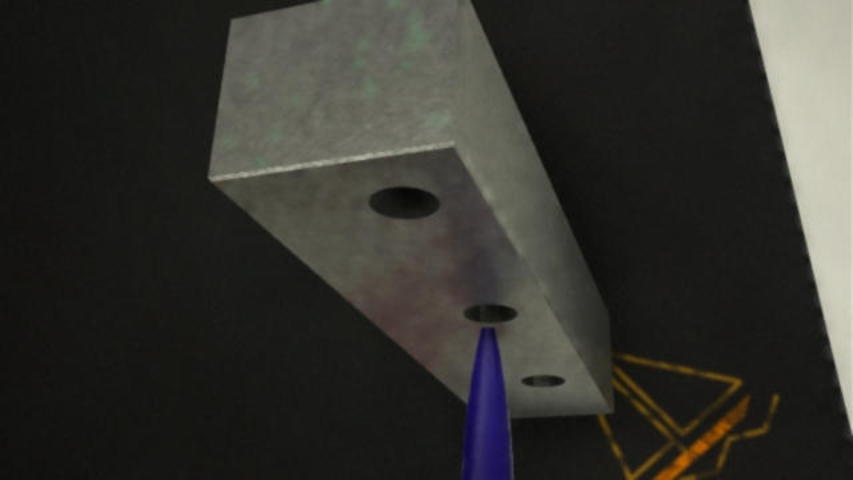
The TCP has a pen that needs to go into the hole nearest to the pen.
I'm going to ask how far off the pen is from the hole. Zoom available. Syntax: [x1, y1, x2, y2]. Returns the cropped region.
[390, 240, 620, 470]
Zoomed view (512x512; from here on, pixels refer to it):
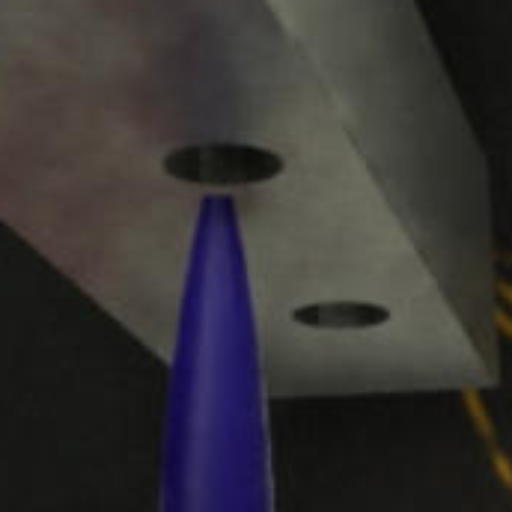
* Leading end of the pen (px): (217, 195)
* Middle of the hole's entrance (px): (223, 165)
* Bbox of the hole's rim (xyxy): [162, 143, 284, 185]
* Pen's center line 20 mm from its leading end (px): (216, 447)
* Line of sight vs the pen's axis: 86°
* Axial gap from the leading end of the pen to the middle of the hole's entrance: 1.4 mm
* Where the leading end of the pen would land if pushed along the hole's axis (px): (217, 179)
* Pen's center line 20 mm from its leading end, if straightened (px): (217, 441)
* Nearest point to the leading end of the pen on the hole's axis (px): (223, 181)
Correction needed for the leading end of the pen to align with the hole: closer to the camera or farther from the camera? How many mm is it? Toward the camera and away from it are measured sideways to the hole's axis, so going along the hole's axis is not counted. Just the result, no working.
Closer, 3.6 mm
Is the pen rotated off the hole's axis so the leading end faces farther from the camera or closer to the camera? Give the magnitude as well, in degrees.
Closer, 15°
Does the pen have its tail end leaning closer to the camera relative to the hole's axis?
No
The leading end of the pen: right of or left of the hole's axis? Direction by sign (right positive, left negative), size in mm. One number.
-0.5
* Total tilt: 15°
